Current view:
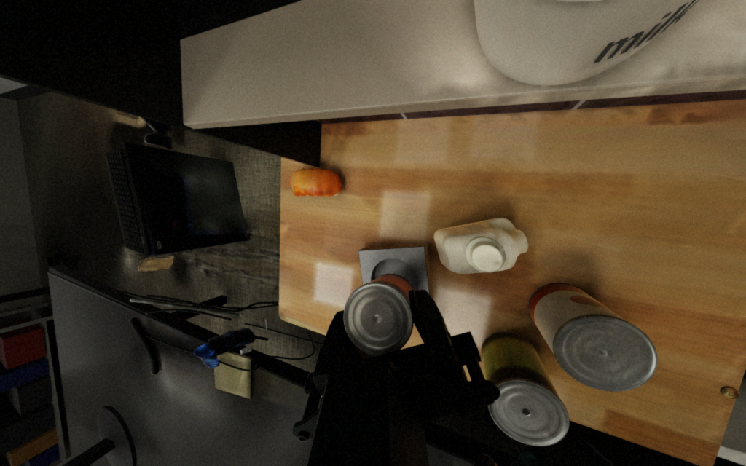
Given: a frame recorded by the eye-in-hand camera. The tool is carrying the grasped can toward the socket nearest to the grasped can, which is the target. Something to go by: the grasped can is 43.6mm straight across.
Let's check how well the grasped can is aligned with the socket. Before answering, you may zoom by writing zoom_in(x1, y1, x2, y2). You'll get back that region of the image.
zoom_in(310, 230, 470, 390)
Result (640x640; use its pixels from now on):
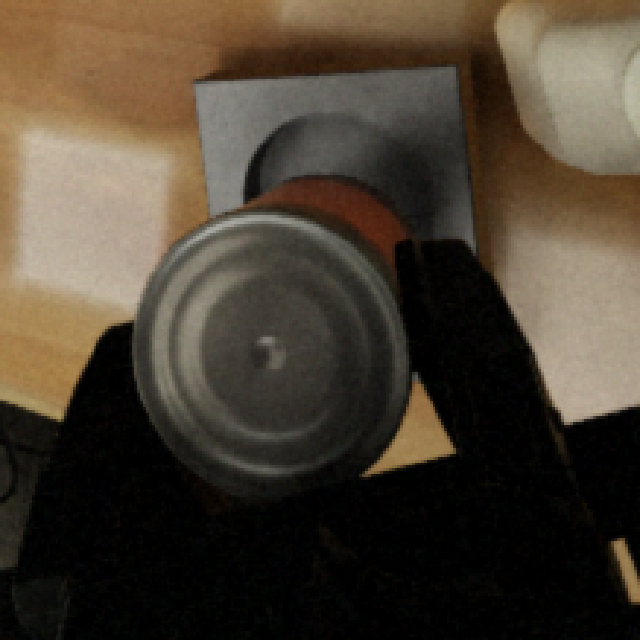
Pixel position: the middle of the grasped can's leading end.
(326, 273)
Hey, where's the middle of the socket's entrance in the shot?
(334, 209)
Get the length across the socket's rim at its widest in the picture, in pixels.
203 px
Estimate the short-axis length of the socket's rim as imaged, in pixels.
179 px
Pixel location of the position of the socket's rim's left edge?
(243, 197)
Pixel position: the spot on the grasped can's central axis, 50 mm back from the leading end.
(280, 335)
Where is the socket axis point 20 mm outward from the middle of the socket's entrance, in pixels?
(307, 237)
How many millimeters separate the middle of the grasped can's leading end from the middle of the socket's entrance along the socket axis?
19.9 mm
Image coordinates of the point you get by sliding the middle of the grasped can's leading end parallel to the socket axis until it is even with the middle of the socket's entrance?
(351, 242)
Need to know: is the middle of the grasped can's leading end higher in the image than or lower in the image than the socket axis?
lower
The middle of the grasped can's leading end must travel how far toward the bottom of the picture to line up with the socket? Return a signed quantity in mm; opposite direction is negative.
-7.6
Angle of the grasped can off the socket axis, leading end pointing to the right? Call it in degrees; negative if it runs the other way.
-9
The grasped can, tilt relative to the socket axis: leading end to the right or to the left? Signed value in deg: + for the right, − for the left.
-9
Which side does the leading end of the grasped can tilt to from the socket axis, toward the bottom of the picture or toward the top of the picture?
down
